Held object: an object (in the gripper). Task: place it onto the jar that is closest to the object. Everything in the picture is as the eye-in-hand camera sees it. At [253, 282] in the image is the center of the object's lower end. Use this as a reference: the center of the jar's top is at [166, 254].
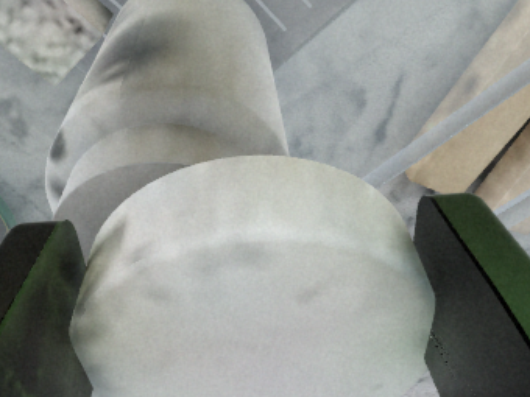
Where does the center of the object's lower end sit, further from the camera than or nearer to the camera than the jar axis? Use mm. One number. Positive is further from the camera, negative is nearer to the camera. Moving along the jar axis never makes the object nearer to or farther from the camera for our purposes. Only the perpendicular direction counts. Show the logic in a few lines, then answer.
Leading end at [253, 282], jar at [166, 254]
Gap along the axis ≈ 16.4 mm
Pushed straight on, it lands at [248, 212]
Its miss has a component of 44.2 px nearer to the camera
Scale that way ≈ 4.19 px/mm
Offset = 44.2 / 4.19 = 10.5 mm
Answer: -10.5

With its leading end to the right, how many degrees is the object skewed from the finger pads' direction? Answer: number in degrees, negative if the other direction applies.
-1

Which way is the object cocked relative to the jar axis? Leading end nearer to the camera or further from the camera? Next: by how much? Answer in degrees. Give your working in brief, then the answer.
If it were straight, the object would be seen about 47° from end-on
It's seen about 50° from end-on
Its back end leans 50 - 47 = 3° further from the camera, so its leading end points nearer to the camera
Answer: 3 degrees nearer

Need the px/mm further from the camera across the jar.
4.0

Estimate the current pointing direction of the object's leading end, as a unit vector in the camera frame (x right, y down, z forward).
[-0.07, -0.62, 0.78]
